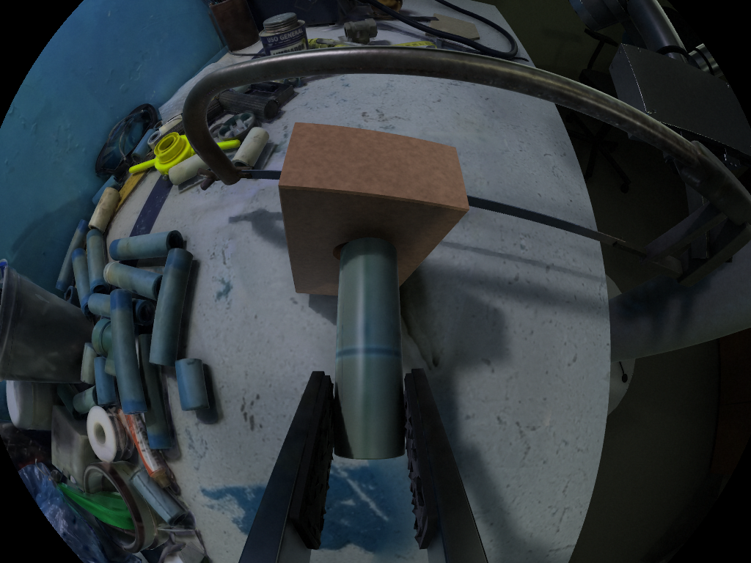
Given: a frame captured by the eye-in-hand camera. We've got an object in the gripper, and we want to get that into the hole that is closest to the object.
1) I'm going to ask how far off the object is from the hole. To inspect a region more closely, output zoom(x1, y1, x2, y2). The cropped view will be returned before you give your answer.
zoom(220, 140, 530, 450)
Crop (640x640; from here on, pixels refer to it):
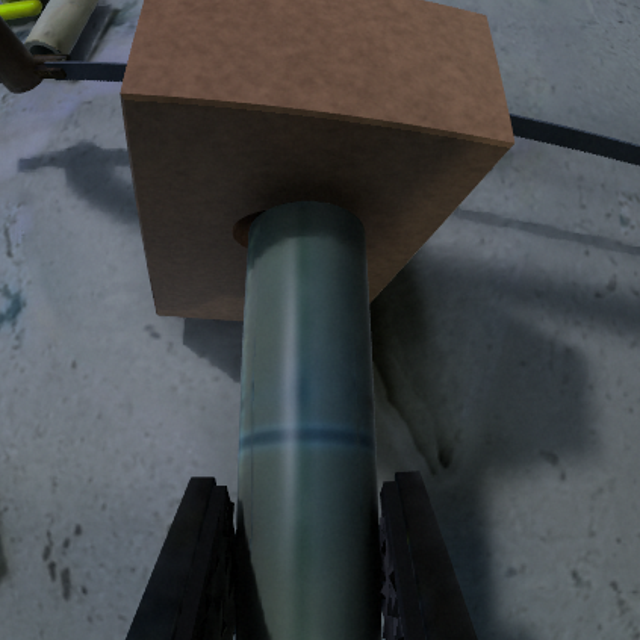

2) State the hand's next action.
Swing the object's rear end 8 deg away from the camera, pivoting on its leading end. Move the object 4.2 mm left and 9.8 mm away from the camera. Then guide it straight in.

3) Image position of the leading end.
[307, 233]

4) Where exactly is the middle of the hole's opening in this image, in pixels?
[287, 234]

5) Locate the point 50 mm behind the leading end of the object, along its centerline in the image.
[307, 478]

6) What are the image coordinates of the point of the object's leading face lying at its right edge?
[364, 234]

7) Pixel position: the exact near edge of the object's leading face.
[308, 199]

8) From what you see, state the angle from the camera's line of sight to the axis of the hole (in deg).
65 deg

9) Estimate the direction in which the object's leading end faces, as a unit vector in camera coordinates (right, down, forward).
[-0.01, -0.89, 0.46]

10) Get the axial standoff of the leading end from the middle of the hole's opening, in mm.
4.4 mm

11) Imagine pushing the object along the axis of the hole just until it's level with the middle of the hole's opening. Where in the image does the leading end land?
[307, 215]
